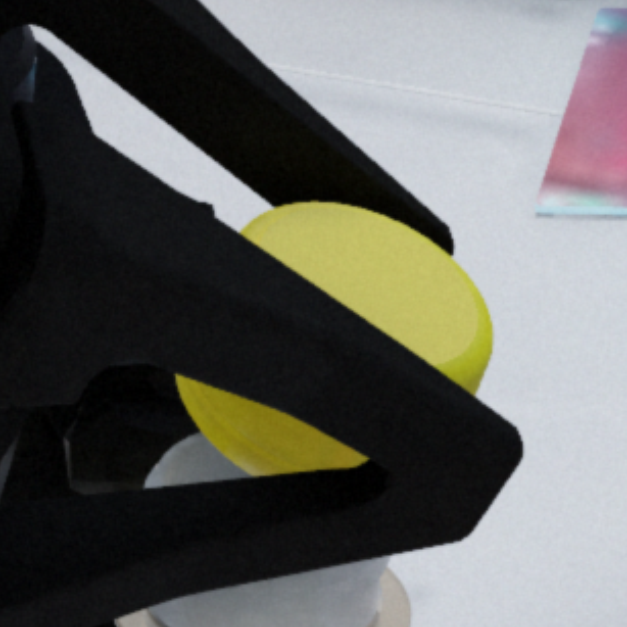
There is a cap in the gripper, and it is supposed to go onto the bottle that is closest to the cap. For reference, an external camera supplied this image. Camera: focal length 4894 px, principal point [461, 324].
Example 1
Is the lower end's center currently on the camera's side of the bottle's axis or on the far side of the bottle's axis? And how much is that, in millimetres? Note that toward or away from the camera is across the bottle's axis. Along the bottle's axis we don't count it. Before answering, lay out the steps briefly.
Lower end at [309, 409], bottle at [270, 480]
Gap along the axis ≈ 6.5 mm
Pushed straight on, it lands at [306, 461]
Its miss has a component of 21.3 px away from the camera
Scale that way ≈ 4.84 px/mm
Offset = 21.3 / 4.84 = 4.4 mm
=> far side, 4.4 mm
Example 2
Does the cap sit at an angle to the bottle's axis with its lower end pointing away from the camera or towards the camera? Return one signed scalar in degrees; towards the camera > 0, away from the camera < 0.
-9
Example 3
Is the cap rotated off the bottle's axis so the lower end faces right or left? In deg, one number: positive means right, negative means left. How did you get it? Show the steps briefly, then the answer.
Lower end at [309, 409]
10 mm back along its center line: [342, 341]
If it were straight, that would be at [315, 328]
The difference has a component of 27.7 px right
At about 9.45 px/mm, that's 27.7 / 9.45 = 2.9 mm
Its back end leans asin(2.9 / 10) = 17° that way, so its lower end points left
=> -17
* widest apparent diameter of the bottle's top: 237 px
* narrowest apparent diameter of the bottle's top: 123 px
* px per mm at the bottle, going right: 9.4
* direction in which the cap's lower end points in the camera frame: [-0.36, 0.73, 0.58]
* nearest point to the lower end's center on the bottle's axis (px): [273, 428]
